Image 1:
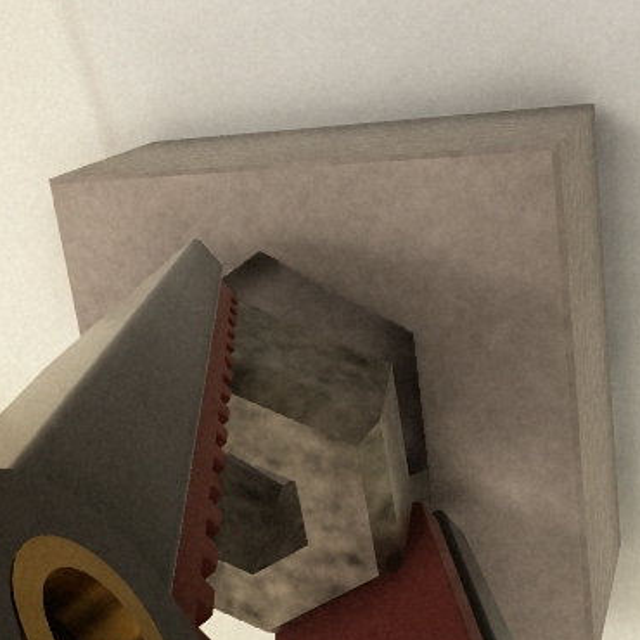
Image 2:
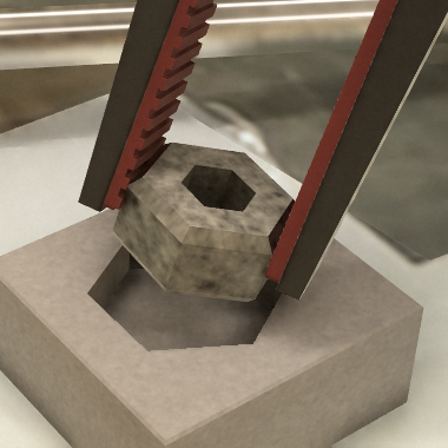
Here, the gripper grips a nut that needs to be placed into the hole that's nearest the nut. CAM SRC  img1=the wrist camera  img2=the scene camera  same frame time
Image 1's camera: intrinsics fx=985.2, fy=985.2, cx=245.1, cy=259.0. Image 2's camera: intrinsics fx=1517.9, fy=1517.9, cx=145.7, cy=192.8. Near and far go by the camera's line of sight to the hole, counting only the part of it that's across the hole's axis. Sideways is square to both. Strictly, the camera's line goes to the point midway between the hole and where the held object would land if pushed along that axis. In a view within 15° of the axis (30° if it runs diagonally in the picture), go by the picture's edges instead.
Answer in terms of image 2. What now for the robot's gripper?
Tilt the nut's tail end 13.2° left, pivoting on its leading end. Shift the nut 2.0 mm closer to the camera. Then slide it straight in.
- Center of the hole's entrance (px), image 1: (282, 407)
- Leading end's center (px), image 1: (271, 430)
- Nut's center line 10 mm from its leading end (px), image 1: (251, 482)
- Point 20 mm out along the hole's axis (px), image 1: (206, 486)
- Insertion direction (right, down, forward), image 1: [0.43, -0.29, 0.85]
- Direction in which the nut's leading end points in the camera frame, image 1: [0.23, -0.39, 0.89]
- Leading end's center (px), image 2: (196, 249)
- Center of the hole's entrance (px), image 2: (188, 287)
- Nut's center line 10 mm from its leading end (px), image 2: (210, 210)
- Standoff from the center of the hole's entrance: 7.9 mm
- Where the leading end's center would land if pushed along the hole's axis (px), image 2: (195, 280)
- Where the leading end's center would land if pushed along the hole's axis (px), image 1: (298, 401)

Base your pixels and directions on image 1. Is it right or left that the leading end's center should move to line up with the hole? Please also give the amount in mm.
0.9 mm left

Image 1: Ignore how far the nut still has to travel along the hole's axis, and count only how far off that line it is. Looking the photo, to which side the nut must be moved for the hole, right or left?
Left
